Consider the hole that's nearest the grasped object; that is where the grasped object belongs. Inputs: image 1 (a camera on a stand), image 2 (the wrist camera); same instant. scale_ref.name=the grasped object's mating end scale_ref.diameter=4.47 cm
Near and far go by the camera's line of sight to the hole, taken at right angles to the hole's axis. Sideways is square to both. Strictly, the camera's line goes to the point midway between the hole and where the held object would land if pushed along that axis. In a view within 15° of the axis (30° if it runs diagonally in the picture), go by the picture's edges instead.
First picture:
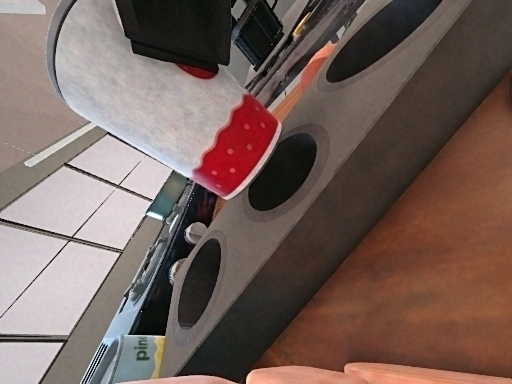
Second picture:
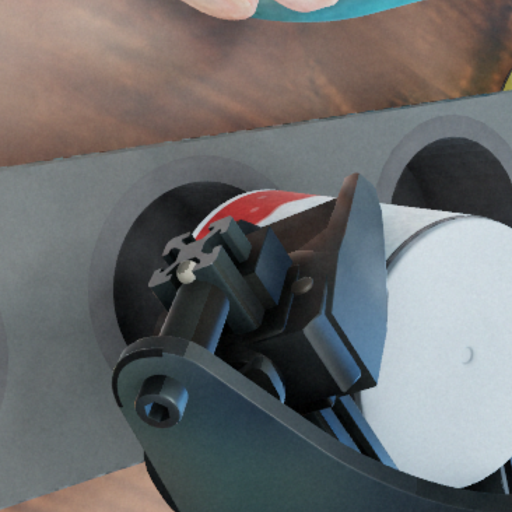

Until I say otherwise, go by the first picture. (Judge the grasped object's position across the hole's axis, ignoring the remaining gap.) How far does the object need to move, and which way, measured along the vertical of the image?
4.2 mm toward the top
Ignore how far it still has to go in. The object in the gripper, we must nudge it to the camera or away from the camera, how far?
To the camera, 1.6 mm.
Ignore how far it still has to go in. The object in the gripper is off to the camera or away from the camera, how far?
Away from the camera, 1.6 mm.
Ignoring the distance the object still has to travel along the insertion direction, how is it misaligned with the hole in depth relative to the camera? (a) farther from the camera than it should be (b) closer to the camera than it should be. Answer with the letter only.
a
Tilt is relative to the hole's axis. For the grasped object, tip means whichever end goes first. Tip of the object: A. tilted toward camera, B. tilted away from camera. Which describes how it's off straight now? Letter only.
A
